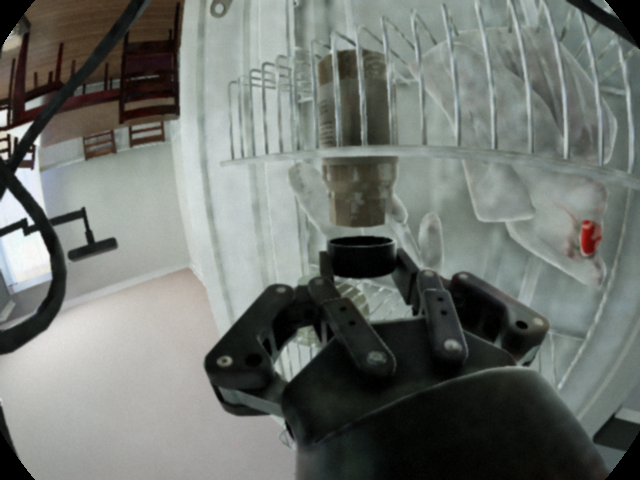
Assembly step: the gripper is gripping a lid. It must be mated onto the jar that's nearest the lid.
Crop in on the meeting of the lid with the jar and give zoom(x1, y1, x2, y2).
zoom(330, 160, 460, 290)
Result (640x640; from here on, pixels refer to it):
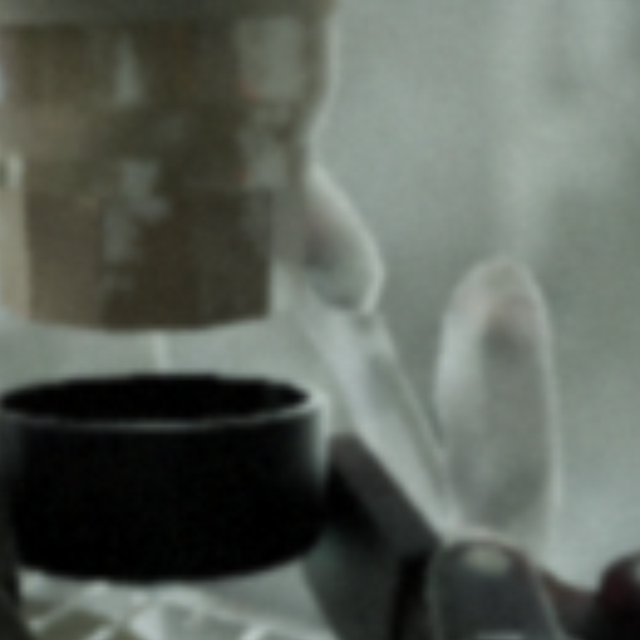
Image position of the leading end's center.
(154, 397)
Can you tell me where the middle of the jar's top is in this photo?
(152, 291)
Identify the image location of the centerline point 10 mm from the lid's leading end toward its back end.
(155, 473)
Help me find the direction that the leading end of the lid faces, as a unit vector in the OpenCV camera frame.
[-0.04, -0.99, -0.15]
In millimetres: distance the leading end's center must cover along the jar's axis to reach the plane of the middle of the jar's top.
13.4 mm
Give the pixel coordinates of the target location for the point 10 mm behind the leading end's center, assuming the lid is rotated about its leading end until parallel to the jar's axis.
(154, 468)
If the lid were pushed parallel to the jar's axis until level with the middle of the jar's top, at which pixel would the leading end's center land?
(152, 296)
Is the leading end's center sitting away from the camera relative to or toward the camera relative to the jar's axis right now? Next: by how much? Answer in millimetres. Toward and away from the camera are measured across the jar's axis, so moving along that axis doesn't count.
Hard to tell from this view: somewhere between 10.0 mm toward and 1.0 mm away. I'd look again from closer, or from another side.
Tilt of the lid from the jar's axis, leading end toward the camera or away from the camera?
Away
